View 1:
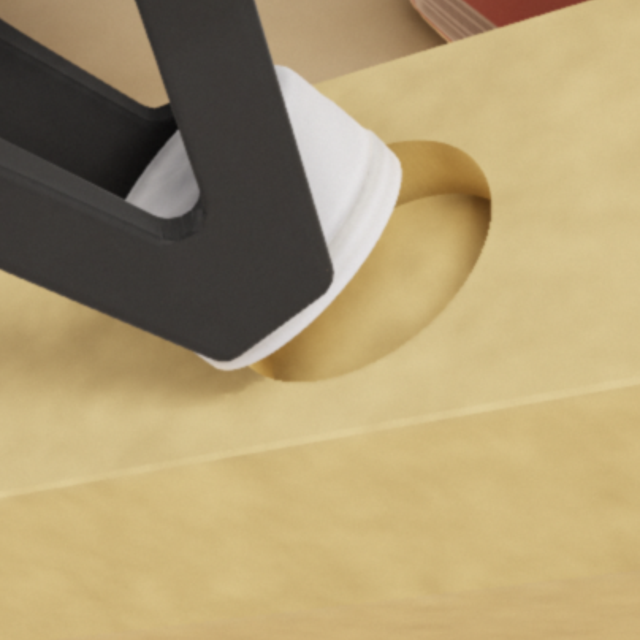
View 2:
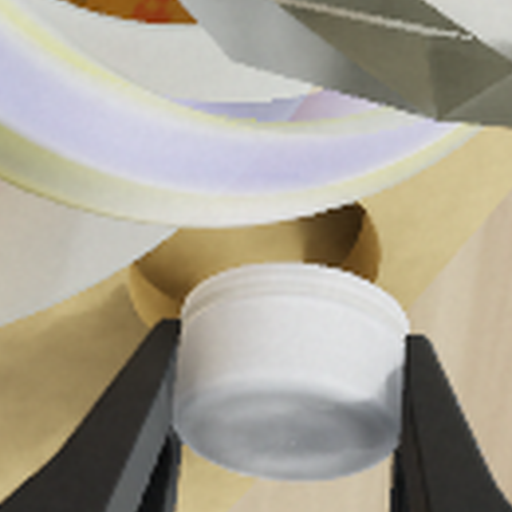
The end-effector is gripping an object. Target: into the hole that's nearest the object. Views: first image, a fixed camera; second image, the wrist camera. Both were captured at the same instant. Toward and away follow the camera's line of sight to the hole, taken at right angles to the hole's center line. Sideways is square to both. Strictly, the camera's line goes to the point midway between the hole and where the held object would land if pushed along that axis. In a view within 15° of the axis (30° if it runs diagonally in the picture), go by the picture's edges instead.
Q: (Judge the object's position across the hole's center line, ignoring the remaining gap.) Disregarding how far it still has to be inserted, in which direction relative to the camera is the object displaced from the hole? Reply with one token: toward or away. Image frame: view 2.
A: away

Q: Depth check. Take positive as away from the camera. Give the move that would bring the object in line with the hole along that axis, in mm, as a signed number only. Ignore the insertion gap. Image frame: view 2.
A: -5

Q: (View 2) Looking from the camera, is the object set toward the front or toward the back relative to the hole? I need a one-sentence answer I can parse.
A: It is set toward the back.

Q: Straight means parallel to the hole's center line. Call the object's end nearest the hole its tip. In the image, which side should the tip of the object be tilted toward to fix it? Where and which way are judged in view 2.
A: Left

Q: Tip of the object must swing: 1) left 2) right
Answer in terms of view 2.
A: 1

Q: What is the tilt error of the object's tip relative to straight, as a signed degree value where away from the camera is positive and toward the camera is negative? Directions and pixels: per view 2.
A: -9°

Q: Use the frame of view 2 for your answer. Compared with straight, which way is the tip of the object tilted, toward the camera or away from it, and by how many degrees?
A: Toward the camera, 9°

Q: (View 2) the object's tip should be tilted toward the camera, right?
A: no

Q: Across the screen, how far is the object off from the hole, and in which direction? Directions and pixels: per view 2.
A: 3 mm to the right

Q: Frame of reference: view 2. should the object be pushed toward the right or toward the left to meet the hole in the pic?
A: toward the left

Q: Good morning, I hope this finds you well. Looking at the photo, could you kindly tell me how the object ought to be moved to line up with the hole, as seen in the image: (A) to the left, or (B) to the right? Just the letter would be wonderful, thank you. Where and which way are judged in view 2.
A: A
